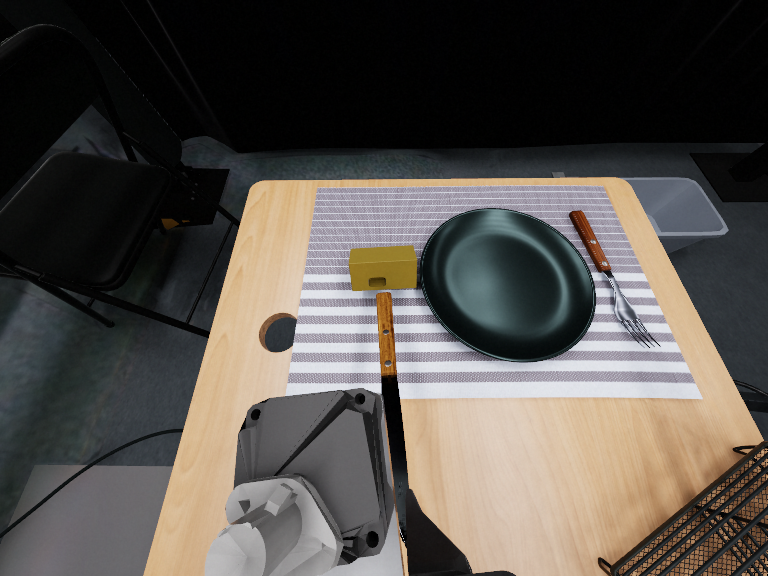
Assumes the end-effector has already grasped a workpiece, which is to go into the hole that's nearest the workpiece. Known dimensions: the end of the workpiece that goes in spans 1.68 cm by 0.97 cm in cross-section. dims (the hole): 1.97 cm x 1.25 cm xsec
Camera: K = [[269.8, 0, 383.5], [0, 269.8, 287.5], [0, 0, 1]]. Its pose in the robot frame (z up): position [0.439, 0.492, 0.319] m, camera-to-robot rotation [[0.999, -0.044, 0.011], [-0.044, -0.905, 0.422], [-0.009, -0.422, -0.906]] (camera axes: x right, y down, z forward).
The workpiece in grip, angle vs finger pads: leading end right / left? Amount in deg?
Right, 1 deg
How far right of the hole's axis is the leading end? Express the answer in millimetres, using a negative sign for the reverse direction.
7
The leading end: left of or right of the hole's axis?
Right
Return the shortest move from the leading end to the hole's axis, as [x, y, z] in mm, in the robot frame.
[-6.5, 4.4, 7.4]
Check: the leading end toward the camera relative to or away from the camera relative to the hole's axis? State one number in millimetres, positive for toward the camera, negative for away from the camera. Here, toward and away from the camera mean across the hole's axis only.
-9
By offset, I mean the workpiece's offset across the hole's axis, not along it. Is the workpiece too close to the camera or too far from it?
Too far
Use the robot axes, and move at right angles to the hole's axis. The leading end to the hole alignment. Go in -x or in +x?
-x
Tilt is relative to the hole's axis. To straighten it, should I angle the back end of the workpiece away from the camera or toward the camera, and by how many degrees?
Toward the camera, 7 degrees
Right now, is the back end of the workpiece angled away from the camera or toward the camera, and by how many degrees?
Away from the camera, 7 degrees
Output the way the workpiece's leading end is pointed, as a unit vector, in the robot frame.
[-0.01, 0.92, -0.40]
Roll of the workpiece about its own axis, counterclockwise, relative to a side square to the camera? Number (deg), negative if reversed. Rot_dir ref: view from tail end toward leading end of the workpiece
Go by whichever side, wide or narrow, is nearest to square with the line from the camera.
2
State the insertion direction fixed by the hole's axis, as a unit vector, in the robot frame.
[0.00, 0.86, -0.51]
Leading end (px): [383, 294]
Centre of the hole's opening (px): [377, 282]
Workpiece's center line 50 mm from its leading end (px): [386, 329]
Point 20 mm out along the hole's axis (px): [377, 292]
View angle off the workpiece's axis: 43 deg
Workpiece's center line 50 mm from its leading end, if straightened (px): [385, 325]
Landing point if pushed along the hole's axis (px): [383, 288]
